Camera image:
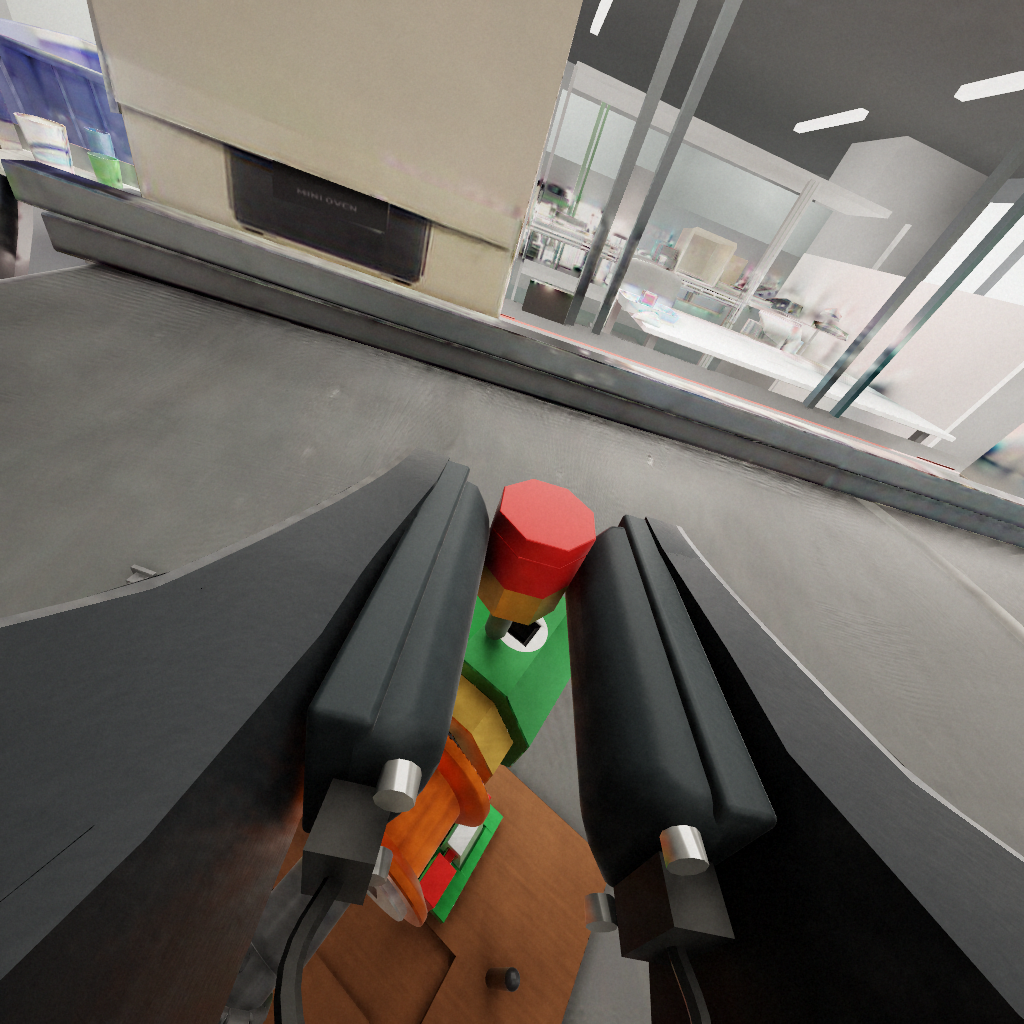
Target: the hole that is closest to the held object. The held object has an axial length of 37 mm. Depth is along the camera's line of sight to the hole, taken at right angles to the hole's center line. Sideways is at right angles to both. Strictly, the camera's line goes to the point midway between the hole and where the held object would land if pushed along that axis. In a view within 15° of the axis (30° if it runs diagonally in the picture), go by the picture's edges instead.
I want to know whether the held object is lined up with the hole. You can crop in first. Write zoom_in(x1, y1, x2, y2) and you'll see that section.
zoom_in(380, 480, 560, 660)
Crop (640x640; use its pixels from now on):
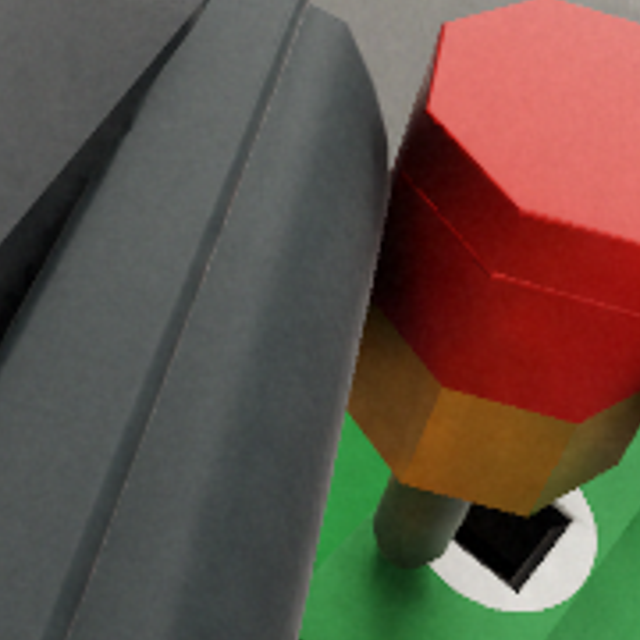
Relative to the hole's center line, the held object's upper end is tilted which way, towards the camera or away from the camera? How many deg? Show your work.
If it were straight, the held object would be seen about 35° from end-on
It's seen about 34° from end-on
Its upper end leans 35 - 34 = 1° towards the camera, so its bottom points away from the camera
Final answer: Towards, 1°
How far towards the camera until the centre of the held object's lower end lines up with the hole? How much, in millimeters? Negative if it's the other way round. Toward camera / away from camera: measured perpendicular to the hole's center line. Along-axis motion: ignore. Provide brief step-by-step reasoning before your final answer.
Bottom at [404, 545], hole at [503, 519]
Gap along the axis ≈ 0.6 mm
Pushed straight in, it lands at [401, 551]
Its miss has a component of 78.5 px towards the camera
Scale that way ≈ 13.04 px/mm
Offset = 78.5 / 13.04 = 6.0 mm
Final answer: -6.0
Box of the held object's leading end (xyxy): [368, 513, 440, 579]
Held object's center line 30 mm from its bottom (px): [554, 215]
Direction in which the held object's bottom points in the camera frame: [-0.27, 0.73, 0.63]
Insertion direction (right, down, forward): [-0.29, 0.73, 0.62]
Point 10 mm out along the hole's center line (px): [553, 428]
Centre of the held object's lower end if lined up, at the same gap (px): [506, 513]
